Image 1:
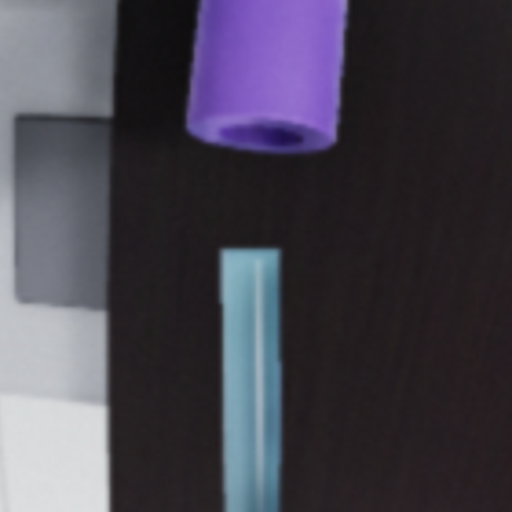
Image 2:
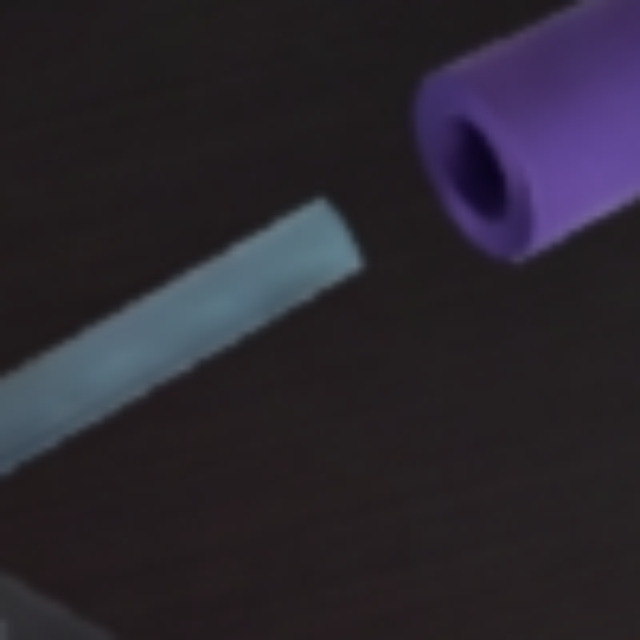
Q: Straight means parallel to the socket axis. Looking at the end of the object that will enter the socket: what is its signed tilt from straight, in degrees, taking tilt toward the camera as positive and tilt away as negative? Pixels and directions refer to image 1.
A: 4°

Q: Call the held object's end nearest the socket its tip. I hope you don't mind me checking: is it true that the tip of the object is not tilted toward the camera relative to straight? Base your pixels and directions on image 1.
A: No

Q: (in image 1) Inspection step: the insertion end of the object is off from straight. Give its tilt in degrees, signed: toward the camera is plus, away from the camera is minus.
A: 4°

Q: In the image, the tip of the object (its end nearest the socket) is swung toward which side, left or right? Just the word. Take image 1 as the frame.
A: left
